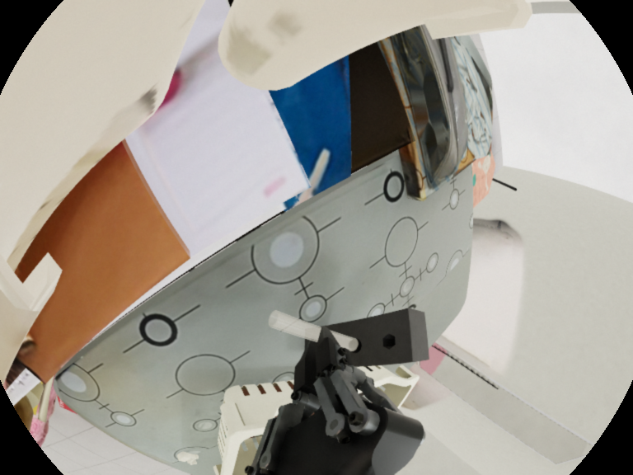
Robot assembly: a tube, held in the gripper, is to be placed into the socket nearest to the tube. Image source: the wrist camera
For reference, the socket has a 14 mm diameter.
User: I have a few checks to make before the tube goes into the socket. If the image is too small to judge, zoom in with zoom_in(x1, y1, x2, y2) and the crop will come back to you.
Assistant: zoom_in(290, 290, 390, 390)
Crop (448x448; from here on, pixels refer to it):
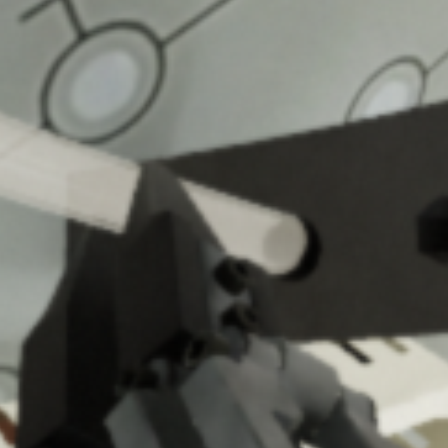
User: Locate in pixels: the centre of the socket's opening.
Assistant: (294, 249)
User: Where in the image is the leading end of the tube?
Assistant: (281, 244)
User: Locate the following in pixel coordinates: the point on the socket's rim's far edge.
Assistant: (268, 247)
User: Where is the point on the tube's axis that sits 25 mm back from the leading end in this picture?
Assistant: (199, 220)
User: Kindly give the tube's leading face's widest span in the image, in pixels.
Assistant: 61 px
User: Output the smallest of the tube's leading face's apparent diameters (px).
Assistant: 47 px
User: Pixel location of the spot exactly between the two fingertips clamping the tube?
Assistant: (142, 190)
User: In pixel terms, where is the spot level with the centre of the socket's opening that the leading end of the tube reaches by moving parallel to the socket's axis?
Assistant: (287, 244)
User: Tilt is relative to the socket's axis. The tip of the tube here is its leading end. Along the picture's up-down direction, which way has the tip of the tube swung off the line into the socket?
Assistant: Downward
